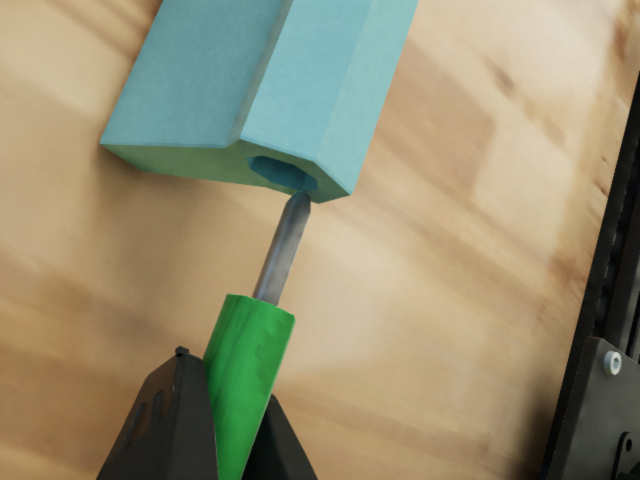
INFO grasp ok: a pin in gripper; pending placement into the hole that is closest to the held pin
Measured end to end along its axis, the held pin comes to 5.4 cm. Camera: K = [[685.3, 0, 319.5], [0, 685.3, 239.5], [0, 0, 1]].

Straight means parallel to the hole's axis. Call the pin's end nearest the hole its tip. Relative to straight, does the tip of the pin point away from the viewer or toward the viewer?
away

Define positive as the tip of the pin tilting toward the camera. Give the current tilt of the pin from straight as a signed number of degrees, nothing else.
-2

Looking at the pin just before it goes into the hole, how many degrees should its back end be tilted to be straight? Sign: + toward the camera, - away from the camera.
-2°

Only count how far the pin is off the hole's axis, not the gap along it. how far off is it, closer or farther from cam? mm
farther, 5.2 mm

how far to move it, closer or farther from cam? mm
closer, 5.2 mm

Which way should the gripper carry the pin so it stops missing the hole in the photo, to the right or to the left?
It should carry it to the left.

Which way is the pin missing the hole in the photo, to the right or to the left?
It's missing it to the right.
